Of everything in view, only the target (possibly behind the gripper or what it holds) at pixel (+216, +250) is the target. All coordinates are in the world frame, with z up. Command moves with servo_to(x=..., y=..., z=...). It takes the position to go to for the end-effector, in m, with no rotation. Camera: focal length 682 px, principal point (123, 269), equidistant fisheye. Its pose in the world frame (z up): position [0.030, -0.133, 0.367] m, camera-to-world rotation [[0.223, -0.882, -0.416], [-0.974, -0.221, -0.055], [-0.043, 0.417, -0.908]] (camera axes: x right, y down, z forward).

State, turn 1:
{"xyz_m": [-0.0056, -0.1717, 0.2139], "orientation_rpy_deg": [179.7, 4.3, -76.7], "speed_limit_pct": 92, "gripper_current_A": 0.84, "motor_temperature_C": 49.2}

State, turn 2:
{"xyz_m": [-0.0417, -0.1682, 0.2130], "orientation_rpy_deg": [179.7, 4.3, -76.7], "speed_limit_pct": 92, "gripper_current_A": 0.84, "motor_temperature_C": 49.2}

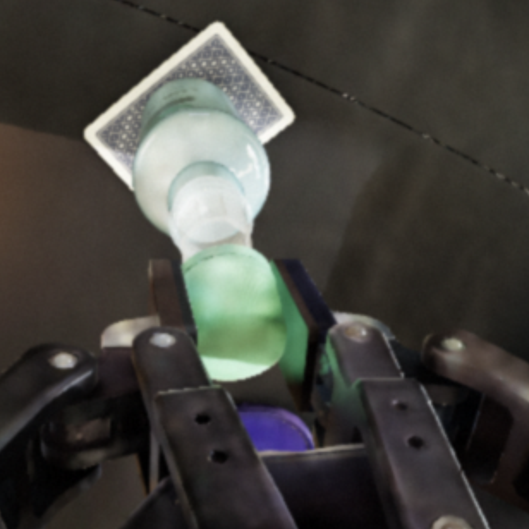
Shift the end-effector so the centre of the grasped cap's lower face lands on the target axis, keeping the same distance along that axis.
servo_to(x=-0.0400, y=-0.1673, z=0.2130)

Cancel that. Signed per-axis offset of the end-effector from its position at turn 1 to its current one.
[-0.0361, 0.0035, -0.0009]

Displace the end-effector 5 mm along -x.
servo_to(x=-0.0467, y=-0.1682, z=0.2130)
